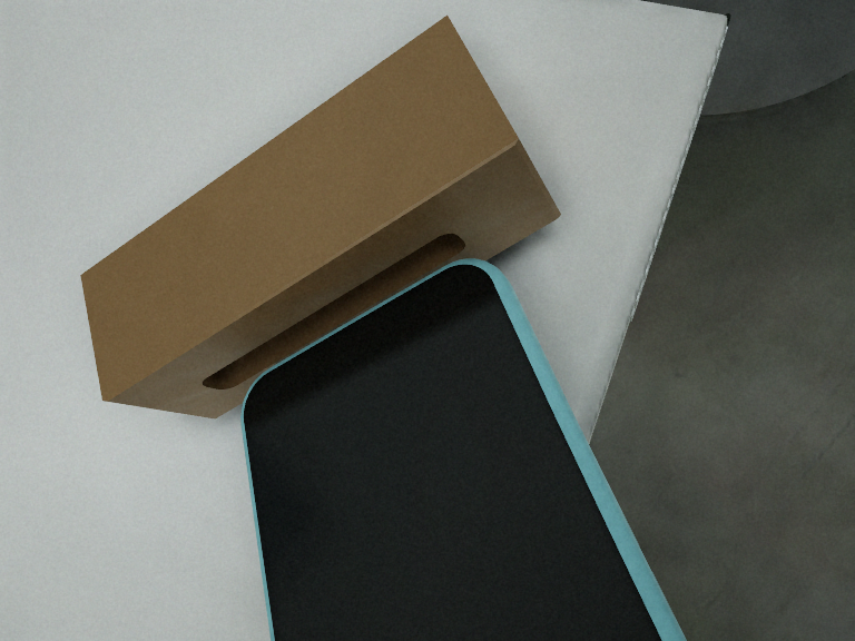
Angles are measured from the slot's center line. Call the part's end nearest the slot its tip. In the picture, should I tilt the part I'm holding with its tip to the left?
Yes
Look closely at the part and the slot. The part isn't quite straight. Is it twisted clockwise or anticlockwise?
clockwise
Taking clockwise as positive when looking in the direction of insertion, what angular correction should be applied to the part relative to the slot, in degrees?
-2°
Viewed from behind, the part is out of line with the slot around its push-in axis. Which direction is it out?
Clockwise
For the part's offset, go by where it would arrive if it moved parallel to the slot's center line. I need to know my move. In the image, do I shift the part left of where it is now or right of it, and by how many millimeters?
Left of it, 6.5 mm
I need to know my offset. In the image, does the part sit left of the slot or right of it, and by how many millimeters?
Right of it, 6.5 mm
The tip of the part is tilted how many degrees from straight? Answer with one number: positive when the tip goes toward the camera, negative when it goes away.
-11°
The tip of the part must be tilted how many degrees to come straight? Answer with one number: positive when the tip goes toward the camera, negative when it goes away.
+11°
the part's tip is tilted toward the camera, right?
no
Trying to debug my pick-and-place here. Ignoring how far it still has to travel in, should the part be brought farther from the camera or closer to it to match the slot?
Closer
